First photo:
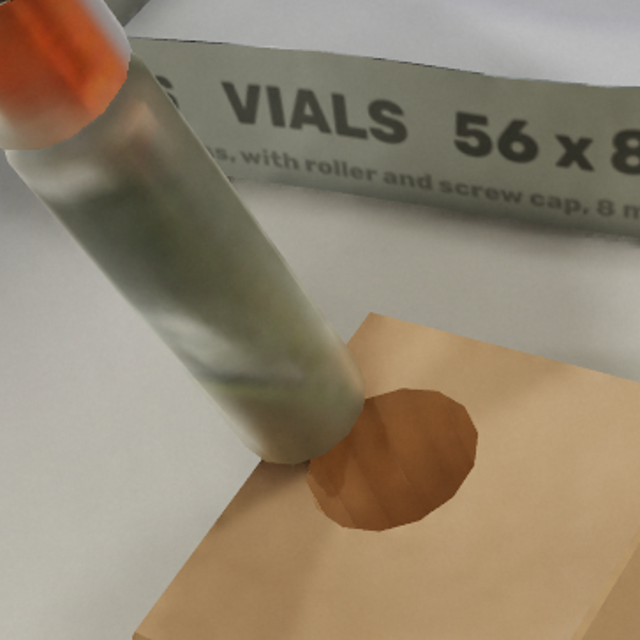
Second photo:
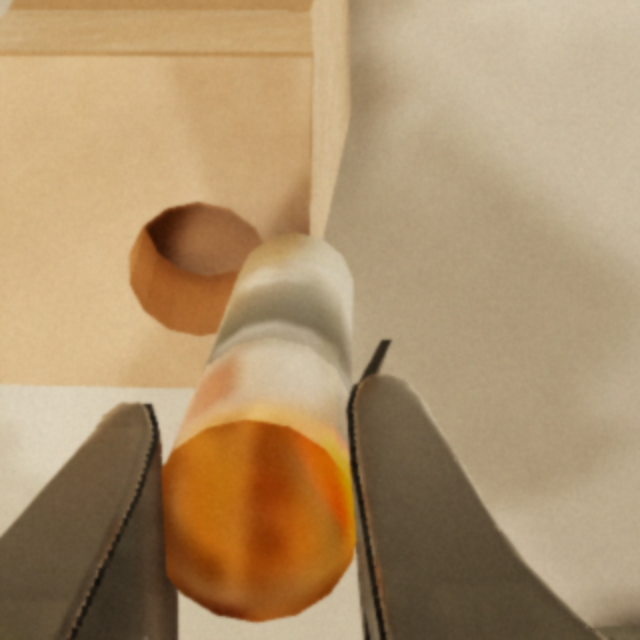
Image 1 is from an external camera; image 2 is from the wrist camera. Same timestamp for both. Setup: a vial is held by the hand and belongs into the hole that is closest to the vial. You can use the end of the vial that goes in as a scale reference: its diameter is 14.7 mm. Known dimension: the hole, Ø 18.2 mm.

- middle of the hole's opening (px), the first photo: (391, 457)
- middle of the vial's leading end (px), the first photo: (304, 407)
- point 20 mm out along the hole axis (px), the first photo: (320, 324)
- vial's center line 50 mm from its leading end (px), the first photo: (76, 111)
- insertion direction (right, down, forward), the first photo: [0.39, 0.71, 0.59]
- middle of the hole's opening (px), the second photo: (199, 270)
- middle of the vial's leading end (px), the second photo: (295, 288)
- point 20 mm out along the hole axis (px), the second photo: (189, 330)
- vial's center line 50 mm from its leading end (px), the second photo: (273, 404)
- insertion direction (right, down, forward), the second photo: [0.08, -0.31, 0.95]
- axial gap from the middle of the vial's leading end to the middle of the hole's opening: 1.1 mm
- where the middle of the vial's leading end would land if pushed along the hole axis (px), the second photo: (295, 285)
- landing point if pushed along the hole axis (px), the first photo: (308, 414)

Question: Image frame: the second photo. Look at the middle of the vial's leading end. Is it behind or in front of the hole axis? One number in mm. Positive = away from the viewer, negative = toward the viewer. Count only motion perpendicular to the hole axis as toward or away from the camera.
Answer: 1.1

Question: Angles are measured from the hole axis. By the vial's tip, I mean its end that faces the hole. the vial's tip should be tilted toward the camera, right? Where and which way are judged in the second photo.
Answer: yes

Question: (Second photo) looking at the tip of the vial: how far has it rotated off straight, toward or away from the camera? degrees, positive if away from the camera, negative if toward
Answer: +8°

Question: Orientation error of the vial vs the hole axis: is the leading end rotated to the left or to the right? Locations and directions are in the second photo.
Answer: right

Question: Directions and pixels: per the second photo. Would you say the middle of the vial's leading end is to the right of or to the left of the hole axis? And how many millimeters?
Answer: right, 12.3 mm

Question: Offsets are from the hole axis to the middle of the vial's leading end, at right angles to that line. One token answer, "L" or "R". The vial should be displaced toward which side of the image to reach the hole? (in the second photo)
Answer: L

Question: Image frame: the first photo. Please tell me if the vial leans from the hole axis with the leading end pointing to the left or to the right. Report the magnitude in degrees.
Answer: right, 5°

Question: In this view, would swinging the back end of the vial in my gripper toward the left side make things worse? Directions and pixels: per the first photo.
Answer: Yes
